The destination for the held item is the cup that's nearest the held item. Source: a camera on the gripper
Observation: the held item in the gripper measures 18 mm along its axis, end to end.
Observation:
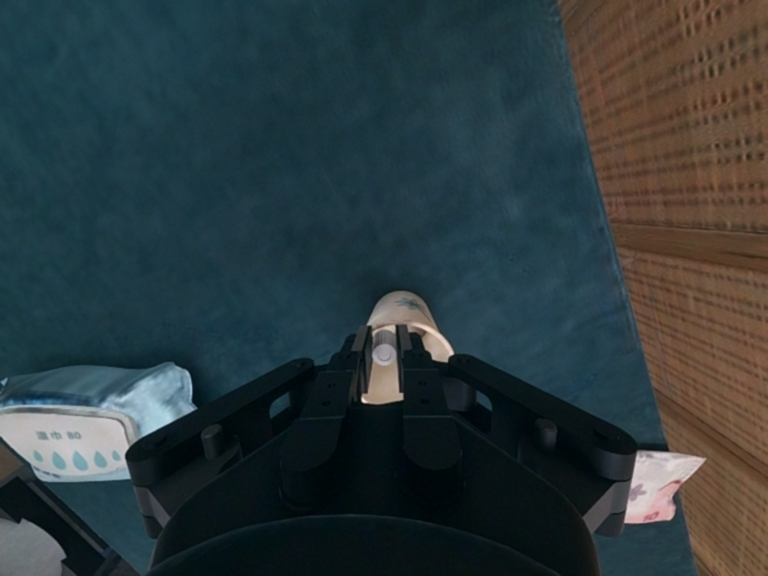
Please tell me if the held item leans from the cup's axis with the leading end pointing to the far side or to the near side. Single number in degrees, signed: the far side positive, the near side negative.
0
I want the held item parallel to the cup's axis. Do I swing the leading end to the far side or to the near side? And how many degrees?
0°
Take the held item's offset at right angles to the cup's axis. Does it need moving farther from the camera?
Yes.
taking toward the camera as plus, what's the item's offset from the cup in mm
+24.5 mm
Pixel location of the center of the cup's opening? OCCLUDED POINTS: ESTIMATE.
[400, 371]
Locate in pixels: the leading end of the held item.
[384, 340]
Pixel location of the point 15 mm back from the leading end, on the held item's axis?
[384, 352]
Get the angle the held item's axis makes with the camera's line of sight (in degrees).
28°
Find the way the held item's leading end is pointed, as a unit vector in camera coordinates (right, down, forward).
[0.01, -0.29, 0.96]
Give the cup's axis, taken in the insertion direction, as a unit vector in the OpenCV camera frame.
[0.04, -0.29, 0.96]
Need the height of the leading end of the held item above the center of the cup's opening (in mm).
3.0 mm
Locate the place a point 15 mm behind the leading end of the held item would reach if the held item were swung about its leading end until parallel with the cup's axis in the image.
[383, 352]
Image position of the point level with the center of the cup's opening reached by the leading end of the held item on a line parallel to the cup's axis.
[384, 337]
